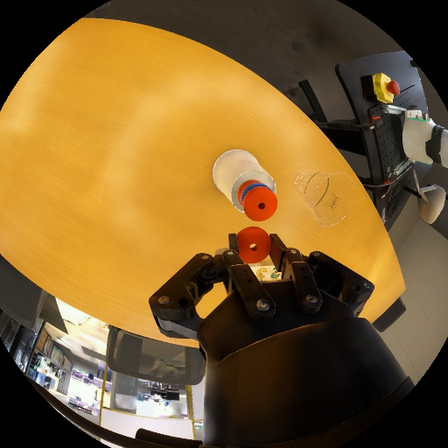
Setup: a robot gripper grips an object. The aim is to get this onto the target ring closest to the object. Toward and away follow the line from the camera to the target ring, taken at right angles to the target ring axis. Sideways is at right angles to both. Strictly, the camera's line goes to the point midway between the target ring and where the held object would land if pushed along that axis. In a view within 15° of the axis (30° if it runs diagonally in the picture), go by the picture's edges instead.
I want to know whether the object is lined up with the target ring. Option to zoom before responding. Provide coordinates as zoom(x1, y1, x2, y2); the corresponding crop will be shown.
zoom(200, 160, 330, 290)
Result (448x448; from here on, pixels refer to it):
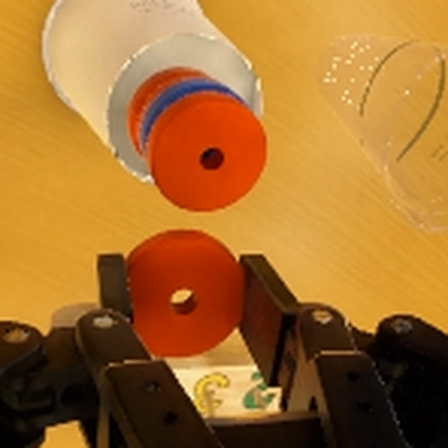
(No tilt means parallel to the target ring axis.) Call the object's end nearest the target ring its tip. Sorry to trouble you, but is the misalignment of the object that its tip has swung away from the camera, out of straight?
Yes
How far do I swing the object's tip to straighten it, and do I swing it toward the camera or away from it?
13°, toward the camera
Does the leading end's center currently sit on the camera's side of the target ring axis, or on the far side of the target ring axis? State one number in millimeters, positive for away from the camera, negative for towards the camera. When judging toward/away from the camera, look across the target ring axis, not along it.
19
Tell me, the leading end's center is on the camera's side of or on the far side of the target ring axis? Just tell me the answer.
Far side
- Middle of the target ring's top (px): [212, 159]
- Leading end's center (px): [177, 288]
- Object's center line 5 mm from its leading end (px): [180, 295]
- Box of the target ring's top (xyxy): [152, 101, 268, 213]
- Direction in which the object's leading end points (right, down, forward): [-0.02, -0.31, 0.95]
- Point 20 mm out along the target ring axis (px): [235, 189]
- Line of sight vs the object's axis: 26 deg
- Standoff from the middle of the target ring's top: 21 mm
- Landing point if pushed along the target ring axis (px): [161, 250]
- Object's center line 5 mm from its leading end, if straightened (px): [182, 298]
